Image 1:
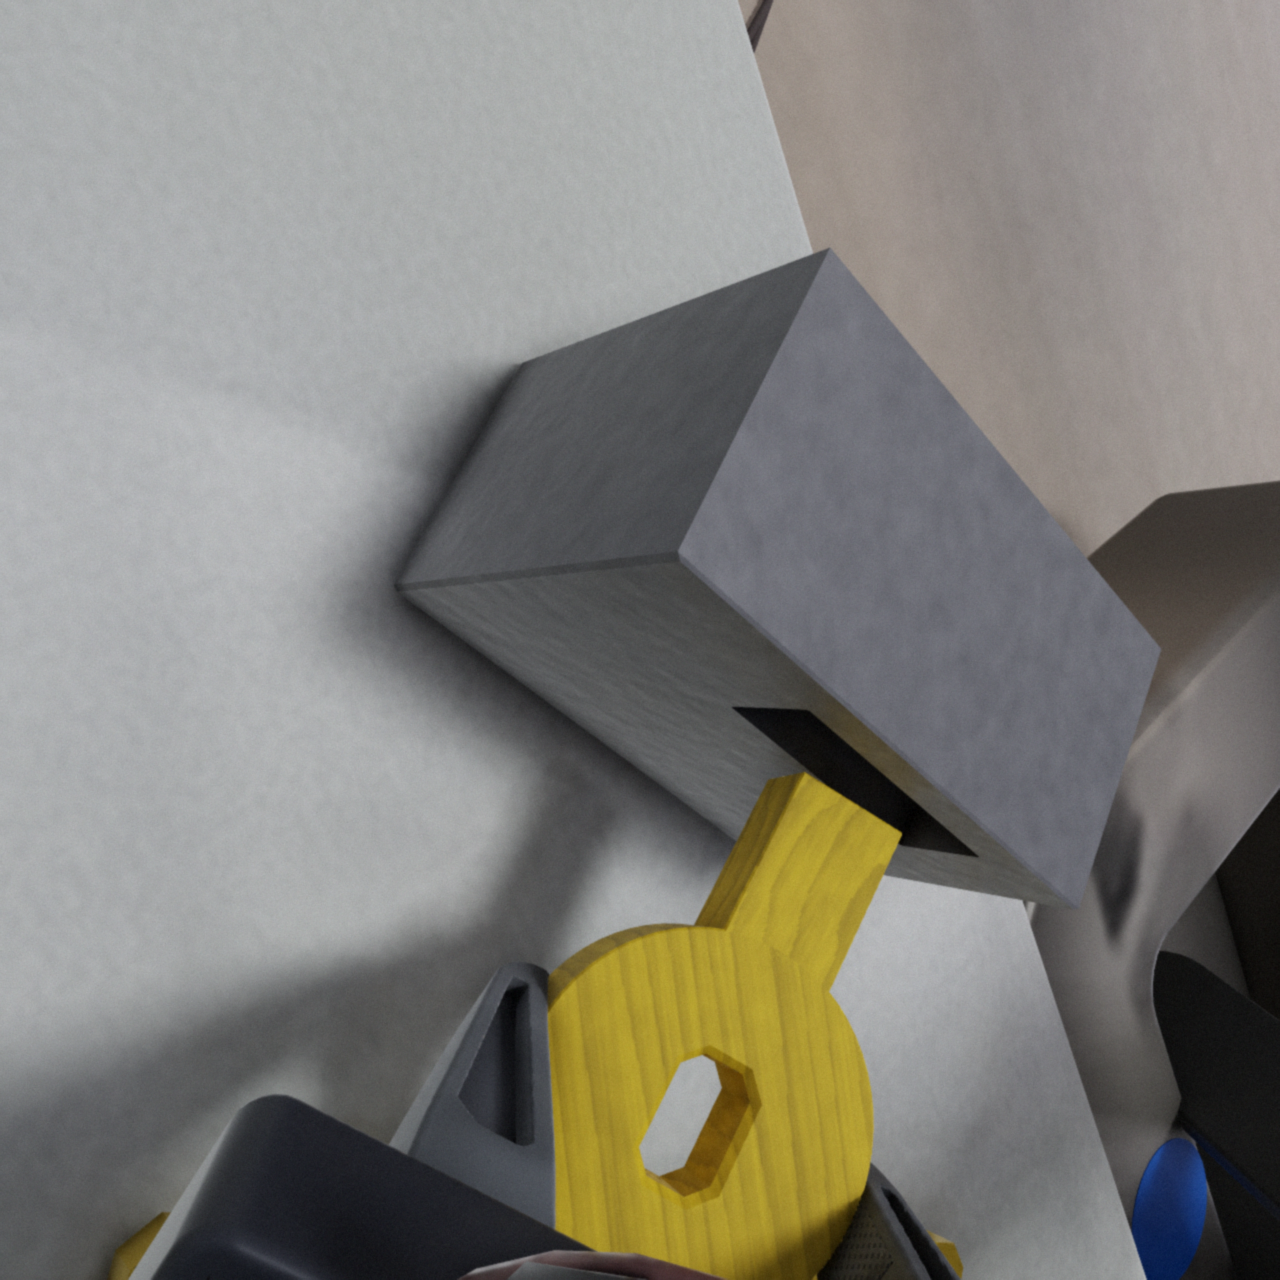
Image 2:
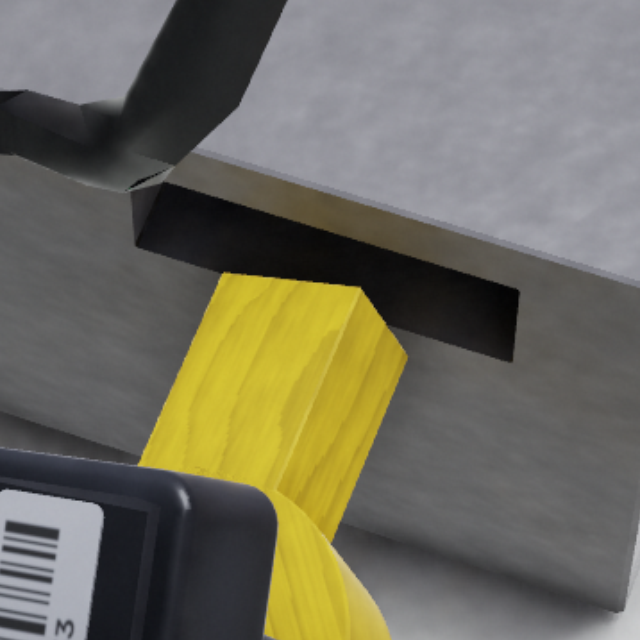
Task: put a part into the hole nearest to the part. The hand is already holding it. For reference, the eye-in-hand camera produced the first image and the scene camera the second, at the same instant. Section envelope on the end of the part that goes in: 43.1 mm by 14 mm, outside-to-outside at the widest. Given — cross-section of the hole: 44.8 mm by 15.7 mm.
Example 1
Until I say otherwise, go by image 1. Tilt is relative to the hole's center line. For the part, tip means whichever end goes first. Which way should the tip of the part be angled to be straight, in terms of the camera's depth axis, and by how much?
Away from the camera, 1.9°
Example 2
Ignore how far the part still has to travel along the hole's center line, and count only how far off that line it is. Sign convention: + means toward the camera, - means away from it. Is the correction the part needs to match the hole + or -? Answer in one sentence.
The correction is +.
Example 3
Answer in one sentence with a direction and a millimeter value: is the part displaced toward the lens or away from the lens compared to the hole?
It is displaced 3 mm away from the lens.
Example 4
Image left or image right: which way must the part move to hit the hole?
Image right
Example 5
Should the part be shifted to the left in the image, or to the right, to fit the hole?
It should be shifted to the right.
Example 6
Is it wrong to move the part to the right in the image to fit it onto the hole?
No
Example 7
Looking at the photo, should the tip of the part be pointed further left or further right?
It should be pointed further left.
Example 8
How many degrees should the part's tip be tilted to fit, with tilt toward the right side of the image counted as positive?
-3.5°
